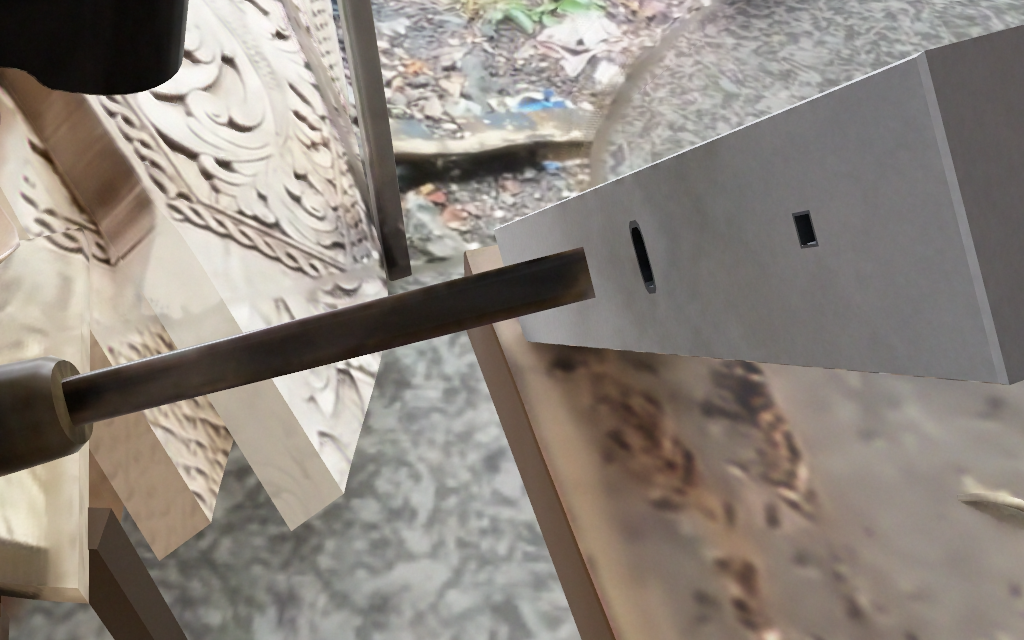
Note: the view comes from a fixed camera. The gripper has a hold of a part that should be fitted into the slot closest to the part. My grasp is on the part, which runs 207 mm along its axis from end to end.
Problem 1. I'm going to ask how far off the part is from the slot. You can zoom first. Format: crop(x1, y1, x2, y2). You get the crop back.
crop(380, 160, 680, 460)
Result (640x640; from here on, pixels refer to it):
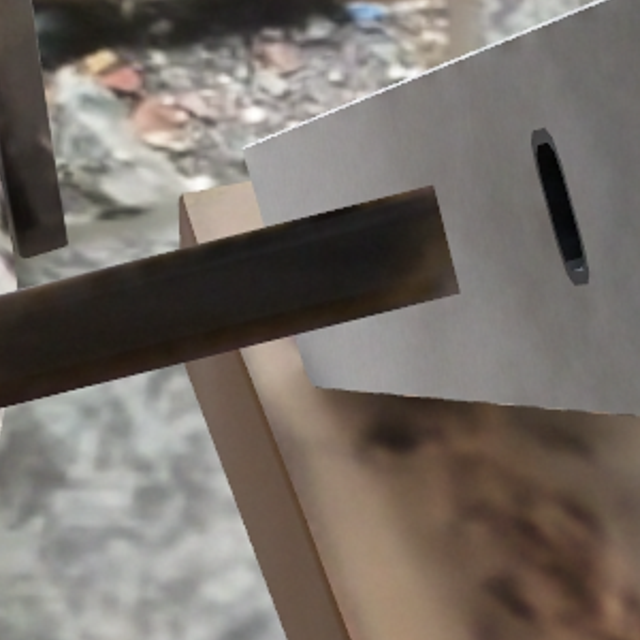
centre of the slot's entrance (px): (559, 207)
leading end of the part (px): (446, 239)
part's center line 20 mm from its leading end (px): (201, 300)
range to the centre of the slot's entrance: 18.5 cm
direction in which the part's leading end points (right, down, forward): [0.97, -0.24, -0.01]
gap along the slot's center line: 9.8 mm
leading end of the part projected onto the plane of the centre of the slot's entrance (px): (559, 206)
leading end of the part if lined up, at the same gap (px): (447, 240)
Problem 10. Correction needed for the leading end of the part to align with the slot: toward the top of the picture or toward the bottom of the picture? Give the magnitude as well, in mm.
down, 0.1 mm
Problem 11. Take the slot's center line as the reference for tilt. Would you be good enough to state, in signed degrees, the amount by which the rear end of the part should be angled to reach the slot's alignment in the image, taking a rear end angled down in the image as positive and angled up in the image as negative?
+2°
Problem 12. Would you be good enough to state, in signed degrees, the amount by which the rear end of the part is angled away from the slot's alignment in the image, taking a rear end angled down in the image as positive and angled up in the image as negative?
-2°
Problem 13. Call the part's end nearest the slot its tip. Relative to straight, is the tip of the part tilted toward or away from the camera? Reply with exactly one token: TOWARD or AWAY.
TOWARD
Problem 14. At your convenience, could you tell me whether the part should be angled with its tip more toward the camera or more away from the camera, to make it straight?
Away
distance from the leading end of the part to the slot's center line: 0.1 mm
